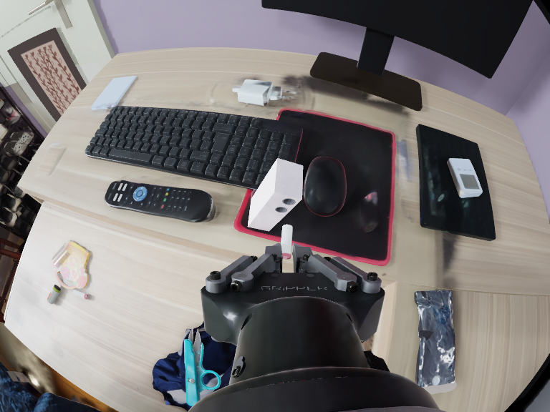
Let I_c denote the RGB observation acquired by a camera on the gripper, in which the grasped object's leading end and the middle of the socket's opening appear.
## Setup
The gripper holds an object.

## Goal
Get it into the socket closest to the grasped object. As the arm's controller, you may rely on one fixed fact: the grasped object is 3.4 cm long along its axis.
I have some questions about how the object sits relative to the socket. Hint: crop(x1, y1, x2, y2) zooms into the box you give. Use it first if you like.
crop(240, 170, 350, 280)
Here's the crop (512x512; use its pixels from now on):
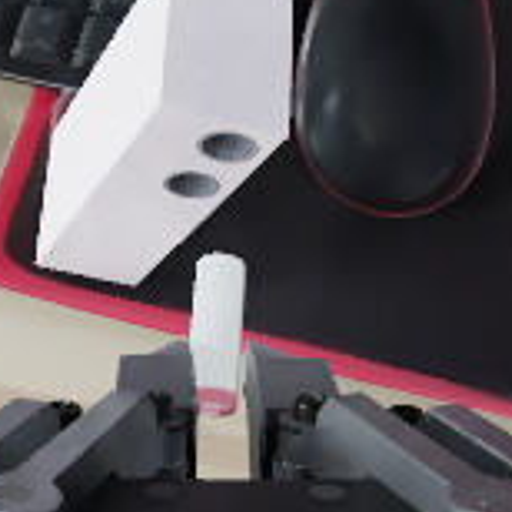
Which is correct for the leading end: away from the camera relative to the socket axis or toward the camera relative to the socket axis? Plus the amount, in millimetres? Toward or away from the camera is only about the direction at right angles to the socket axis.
0 mm
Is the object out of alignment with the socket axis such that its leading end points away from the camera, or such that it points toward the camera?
away
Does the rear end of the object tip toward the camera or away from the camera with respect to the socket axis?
toward
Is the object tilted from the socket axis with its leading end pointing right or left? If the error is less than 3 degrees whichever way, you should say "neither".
neither
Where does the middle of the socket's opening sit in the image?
[227, 147]
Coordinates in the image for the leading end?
[221, 260]
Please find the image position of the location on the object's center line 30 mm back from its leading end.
[211, 397]
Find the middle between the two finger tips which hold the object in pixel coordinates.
[213, 346]
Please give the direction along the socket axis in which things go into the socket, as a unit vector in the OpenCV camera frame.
[0.08, -0.89, 0.45]
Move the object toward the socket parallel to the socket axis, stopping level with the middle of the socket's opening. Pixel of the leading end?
[228, 147]
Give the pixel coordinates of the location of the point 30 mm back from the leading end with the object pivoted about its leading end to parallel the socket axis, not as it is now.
[212, 403]
